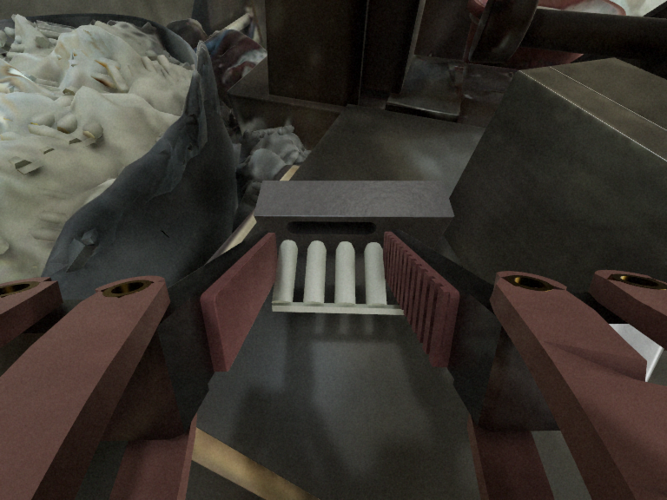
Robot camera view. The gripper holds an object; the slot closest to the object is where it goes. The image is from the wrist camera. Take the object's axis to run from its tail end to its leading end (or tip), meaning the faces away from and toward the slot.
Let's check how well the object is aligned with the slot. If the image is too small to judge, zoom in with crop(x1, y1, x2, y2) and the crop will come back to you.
crop(200, 120, 430, 350)
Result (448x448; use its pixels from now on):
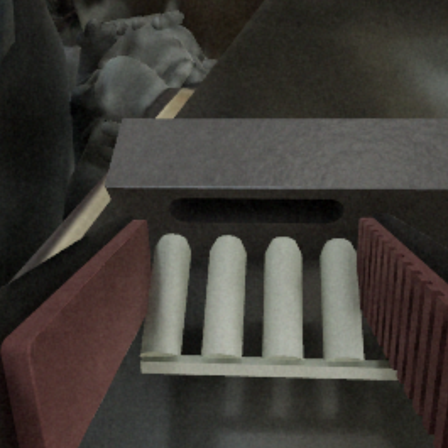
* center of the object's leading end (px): [256, 241]
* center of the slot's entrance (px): [255, 211]
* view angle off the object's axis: 63 degrees
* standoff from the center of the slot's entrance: 20.0 mm
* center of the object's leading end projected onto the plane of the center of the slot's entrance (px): [258, 178]
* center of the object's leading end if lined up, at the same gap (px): [253, 271]
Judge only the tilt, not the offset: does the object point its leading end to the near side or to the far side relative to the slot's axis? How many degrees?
near side, 6 degrees
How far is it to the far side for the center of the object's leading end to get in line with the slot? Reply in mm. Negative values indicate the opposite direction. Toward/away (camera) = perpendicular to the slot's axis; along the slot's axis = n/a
14.2
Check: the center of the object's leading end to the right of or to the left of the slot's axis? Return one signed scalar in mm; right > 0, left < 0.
0.3
